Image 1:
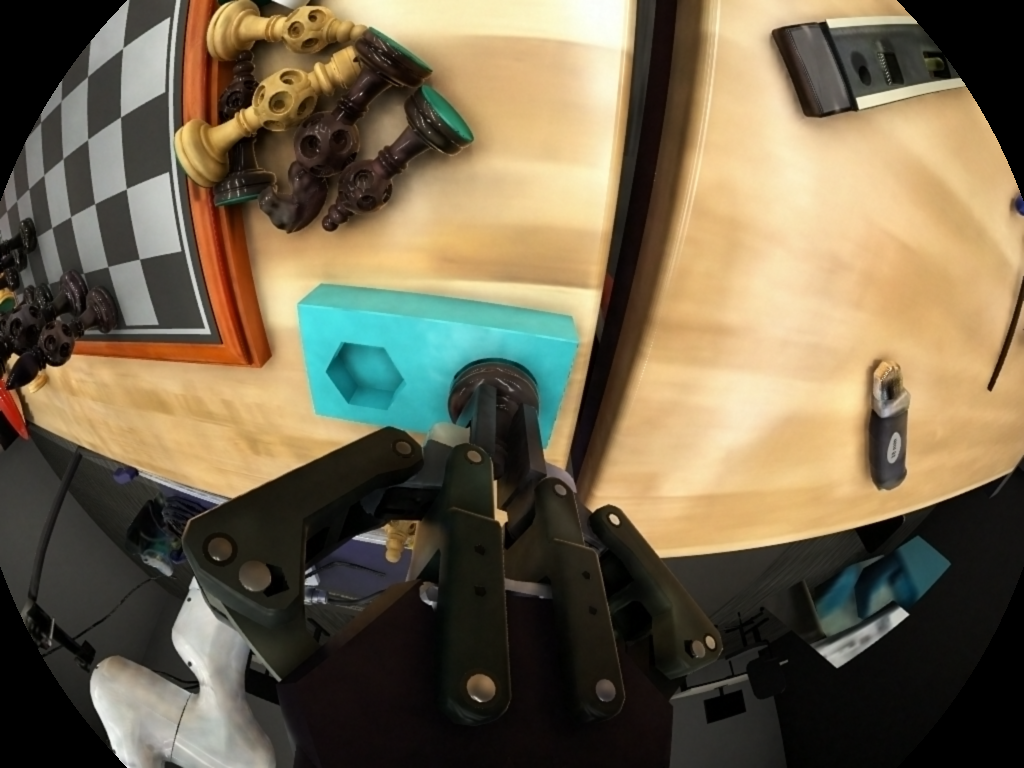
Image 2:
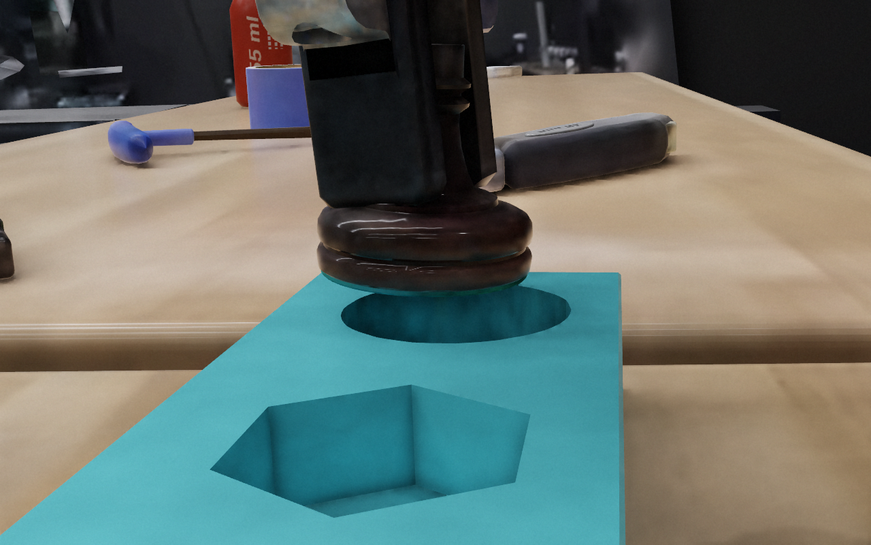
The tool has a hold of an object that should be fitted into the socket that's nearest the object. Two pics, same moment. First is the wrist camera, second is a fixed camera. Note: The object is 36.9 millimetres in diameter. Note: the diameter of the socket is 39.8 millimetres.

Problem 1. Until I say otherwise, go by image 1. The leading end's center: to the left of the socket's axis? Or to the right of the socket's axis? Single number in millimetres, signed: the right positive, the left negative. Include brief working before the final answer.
Leading end at x=494, y=396, socket at x=494, y=396
Gap along the axis ≈ 6.8 mm
Pushed straight in, it lands at x=495, y=387
Its miss has a component of 0.1 px to the right
Scale that way ≈ 2.34 px/mm
Offset = 0.1 / 2.34 = 0.0 mm
Answer: 0.0
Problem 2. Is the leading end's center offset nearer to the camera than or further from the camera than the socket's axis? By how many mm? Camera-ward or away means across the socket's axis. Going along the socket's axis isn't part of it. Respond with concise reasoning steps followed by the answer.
Image 1: leading end at x=494, y=396, socket at x=494, y=396
Image 2: leading end at x=424, y=271, socket at x=454, y=309
Let g be the gap along the axis, d the offset away from image 1's camera, and s the offset to the right in image 1
s ≈ 0.1 mm
In image 1 it looks 0.1 mm out along the axis: 0.61 g + 0.79 d = 0.1
In image 2 it looks 6.7 mm out along the axis: 0.96 g - 0.03 d + 0.26 s = 6.7
Solving: g = 6.8 mm, d = -5.1 mm
Answer: 5.1 mm nearer
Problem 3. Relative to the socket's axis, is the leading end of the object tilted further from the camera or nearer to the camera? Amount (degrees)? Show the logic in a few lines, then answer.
If it were straight, the object would be seen about 38° from end-on
It's seen about 41° from end-on
Its rear end leans 41 - 38 = 3° further from the camera, so its leading end points nearer to the camera
Answer: 3° nearer
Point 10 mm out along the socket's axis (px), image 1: x=493, y=411
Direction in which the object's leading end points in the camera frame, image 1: [0.03, -0.63, 0.78]
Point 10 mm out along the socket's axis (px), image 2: x=453, y=253
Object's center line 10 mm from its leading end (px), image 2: x=425, y=214
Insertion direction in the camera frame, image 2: [0.04, 0.97, 0.23]
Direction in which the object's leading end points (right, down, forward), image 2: [-0.02, 0.97, 0.24]
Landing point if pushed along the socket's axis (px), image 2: x=425, y=309
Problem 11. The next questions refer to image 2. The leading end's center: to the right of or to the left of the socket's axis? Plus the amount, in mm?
5.1 mm left
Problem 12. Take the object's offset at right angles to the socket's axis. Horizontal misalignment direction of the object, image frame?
left
